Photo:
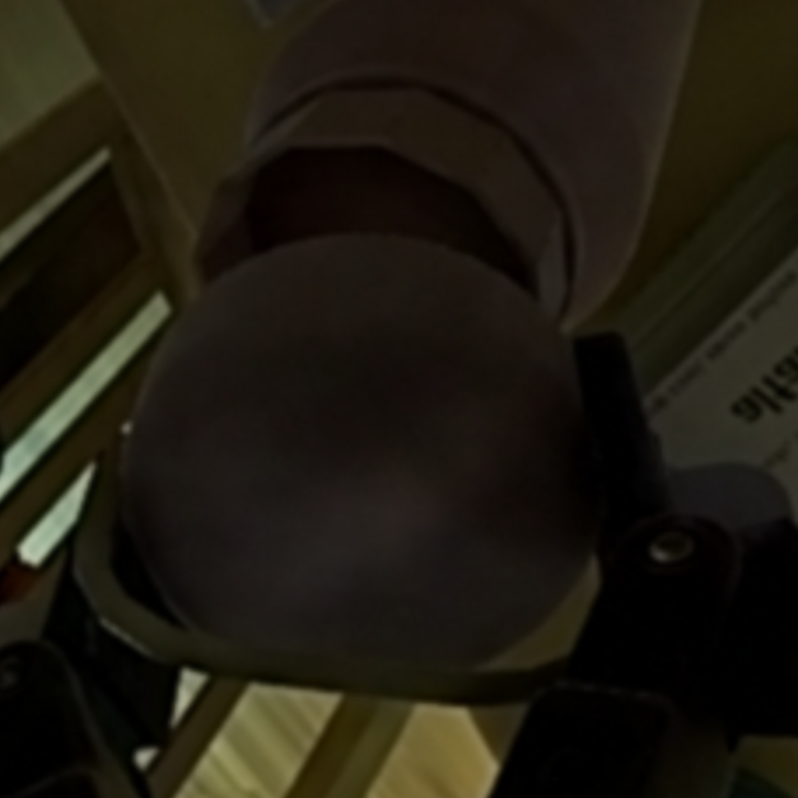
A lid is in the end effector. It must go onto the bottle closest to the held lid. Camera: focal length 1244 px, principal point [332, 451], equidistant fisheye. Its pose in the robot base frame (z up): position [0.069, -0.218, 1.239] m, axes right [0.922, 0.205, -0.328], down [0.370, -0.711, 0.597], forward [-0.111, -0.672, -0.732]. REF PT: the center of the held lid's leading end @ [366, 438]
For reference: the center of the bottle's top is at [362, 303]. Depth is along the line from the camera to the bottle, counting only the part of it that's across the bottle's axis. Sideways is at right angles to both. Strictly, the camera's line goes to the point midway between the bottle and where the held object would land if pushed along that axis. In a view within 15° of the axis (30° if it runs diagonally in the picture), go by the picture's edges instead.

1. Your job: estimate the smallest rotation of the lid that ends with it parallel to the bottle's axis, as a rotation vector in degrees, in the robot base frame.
[8, -14, 0]
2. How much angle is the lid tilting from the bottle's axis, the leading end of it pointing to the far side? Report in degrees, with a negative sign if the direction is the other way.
10
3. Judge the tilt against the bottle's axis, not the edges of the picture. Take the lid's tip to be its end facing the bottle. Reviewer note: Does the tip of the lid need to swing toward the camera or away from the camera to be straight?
The tip needs to swing 10° toward the camera.
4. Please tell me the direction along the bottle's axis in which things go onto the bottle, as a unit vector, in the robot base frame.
[0.00, 0.00, -1.00]
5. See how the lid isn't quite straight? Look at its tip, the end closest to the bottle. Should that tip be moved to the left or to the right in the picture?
Right
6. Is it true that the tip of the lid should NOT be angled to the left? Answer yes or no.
yes
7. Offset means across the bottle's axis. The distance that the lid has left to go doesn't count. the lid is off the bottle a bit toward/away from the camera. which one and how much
away, 3 mm
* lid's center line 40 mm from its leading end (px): [351, 650]
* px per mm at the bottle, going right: 7.0
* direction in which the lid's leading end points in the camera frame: [0.06, -0.57, 0.82]
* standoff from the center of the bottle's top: 21 mm
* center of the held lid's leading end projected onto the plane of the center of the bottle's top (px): [411, 352]
